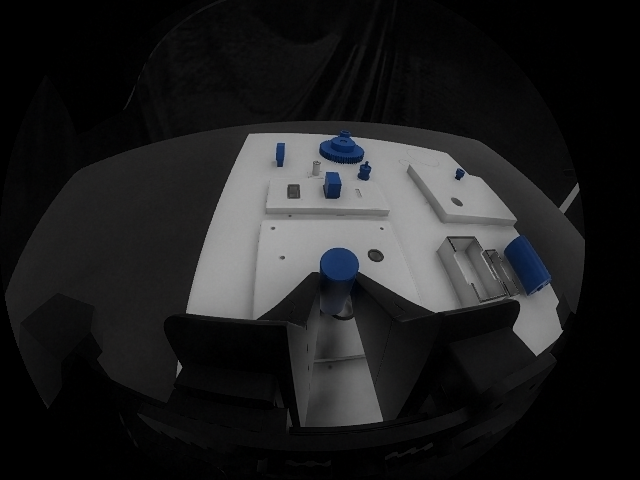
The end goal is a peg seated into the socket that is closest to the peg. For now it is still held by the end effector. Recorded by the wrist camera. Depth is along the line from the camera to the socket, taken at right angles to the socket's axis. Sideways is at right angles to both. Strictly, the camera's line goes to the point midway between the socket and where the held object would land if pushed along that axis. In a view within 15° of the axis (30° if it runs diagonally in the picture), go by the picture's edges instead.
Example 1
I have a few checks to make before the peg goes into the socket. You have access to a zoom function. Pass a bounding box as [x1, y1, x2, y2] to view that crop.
[270, 200, 390, 320]
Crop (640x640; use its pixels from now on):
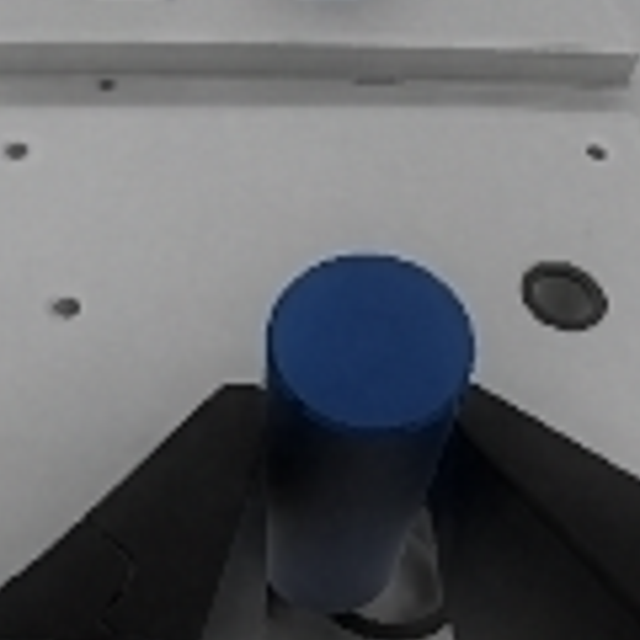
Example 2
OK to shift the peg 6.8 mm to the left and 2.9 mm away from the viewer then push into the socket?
No. That move goes the wrong way. Tilt the peg's upper end 9° away from the viewer, pivoting on its leading end. Shift the peg 6.8 mm to the right and 2.9 mm away from the viewer. Then guide it straight in.
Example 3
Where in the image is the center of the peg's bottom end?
(328, 547)
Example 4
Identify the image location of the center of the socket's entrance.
(388, 555)
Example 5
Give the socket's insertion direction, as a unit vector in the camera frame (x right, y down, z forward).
[-0.10, 0.68, 0.73]
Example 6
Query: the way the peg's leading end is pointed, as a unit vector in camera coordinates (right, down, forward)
[-0.02, 0.57, 0.82]
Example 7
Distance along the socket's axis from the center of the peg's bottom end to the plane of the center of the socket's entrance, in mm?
2.5 mm
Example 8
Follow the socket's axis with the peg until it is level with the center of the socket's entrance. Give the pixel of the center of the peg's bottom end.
(325, 557)
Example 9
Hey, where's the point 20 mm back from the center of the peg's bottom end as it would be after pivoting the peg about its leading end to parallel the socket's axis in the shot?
(356, 458)
